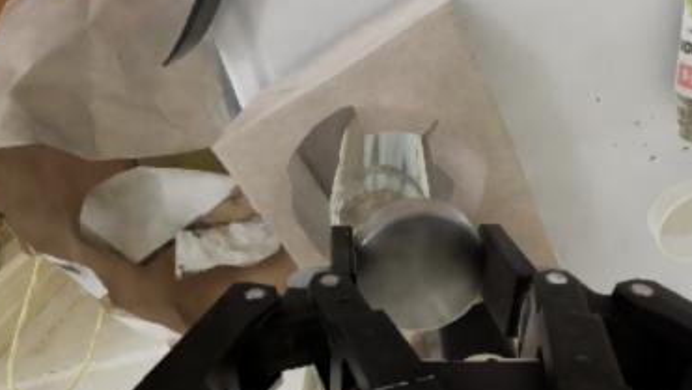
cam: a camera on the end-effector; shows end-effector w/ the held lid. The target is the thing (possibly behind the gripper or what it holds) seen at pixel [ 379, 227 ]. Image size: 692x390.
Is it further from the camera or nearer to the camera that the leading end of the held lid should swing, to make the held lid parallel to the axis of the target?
Nearer
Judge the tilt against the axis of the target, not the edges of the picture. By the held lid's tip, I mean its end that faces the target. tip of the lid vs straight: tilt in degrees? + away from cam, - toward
+8°
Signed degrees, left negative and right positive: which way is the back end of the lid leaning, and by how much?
+7°
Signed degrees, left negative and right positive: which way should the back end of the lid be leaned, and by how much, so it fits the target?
-7°
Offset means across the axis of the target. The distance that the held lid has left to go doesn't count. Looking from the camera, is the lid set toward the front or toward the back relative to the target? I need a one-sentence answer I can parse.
It is set toward the front.
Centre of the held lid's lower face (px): [413, 258]
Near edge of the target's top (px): [377, 184]
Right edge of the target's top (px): [427, 226]
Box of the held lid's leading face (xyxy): [349, 196, 478, 313]
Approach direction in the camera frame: [0.09, -0.57, 0.82]
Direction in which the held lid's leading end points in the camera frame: [-0.02, -0.44, 0.90]
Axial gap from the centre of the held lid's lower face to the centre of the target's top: 30.5 mm
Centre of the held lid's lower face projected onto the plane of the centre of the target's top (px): [410, 214]
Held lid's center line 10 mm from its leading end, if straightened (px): [414, 275]
